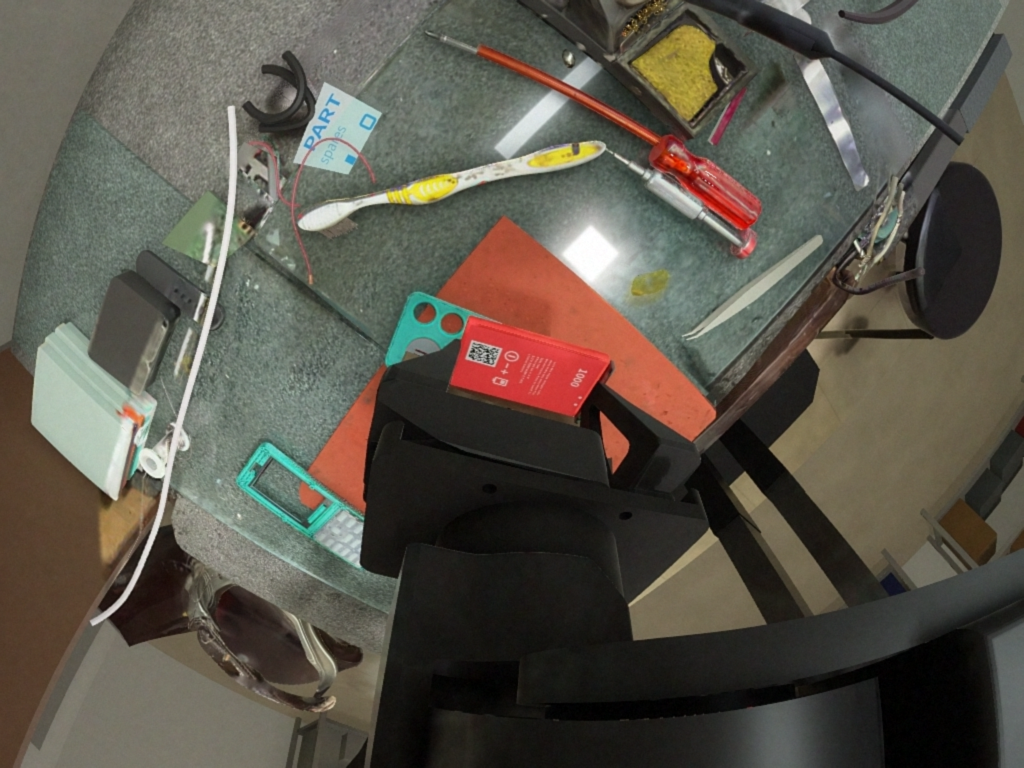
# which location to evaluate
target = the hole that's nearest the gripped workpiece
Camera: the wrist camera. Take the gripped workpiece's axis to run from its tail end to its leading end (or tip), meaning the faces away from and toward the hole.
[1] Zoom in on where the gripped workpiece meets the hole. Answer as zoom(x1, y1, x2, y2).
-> zoom(390, 280, 670, 560)
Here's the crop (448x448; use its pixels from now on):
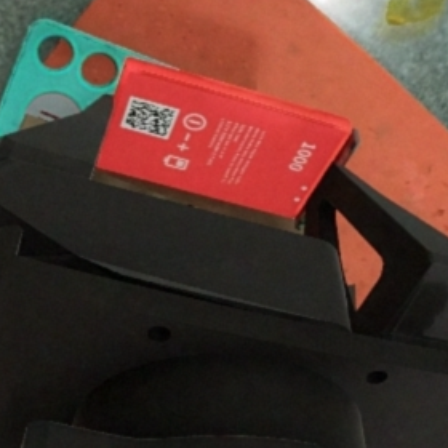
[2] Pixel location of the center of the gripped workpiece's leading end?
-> (199, 192)
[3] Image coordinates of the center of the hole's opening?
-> (167, 205)
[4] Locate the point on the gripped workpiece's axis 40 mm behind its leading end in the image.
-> (243, 101)
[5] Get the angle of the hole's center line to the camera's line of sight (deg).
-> 51.1°
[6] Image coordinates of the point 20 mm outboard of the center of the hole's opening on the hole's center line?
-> (194, 158)
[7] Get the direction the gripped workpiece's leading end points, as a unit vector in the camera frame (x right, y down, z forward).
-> [-0.30, 0.65, 0.70]
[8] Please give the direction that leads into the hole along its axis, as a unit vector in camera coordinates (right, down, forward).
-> [-0.42, 0.70, 0.58]
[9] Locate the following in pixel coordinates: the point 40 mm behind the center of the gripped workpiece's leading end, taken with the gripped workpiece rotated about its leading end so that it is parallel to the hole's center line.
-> (258, 95)
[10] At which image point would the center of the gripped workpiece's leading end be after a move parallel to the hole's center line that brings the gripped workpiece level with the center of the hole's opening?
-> (193, 201)
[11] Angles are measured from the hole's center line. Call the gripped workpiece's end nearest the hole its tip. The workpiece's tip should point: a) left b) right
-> a
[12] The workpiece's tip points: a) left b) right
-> b
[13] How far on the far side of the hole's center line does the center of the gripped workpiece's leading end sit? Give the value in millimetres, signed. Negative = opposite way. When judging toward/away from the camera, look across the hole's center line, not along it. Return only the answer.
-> +8
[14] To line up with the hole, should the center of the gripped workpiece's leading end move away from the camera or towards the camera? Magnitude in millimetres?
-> towards, 8 mm
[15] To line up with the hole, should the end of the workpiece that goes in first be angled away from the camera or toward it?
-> toward
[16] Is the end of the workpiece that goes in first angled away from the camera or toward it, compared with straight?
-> away
